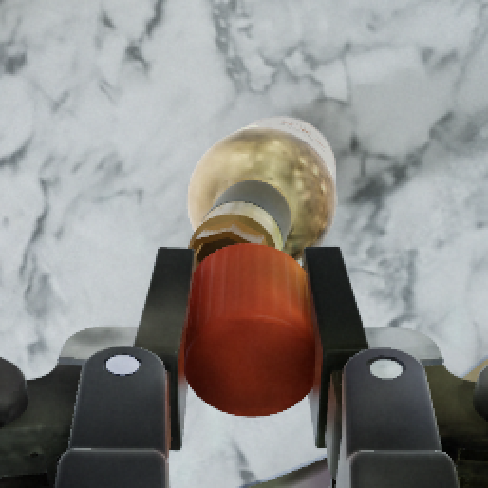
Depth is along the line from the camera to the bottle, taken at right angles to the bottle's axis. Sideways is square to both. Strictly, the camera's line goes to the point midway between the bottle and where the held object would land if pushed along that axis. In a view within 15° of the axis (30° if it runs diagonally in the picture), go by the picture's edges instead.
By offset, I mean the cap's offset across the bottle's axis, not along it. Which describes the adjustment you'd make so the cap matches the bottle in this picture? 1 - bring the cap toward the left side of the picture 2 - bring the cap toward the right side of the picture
1

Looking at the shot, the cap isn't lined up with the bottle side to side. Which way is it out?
Right

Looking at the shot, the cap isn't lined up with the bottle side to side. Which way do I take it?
Left

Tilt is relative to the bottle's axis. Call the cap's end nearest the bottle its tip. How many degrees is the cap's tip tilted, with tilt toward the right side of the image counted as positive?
-10.4°

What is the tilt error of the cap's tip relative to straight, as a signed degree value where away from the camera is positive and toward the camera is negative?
-11.3°

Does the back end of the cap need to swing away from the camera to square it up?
No

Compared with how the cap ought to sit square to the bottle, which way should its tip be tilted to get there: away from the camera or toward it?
Away from the camera

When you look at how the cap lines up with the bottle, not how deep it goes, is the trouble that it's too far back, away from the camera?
No

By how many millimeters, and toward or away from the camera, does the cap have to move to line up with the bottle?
3.0 mm away from the camera.
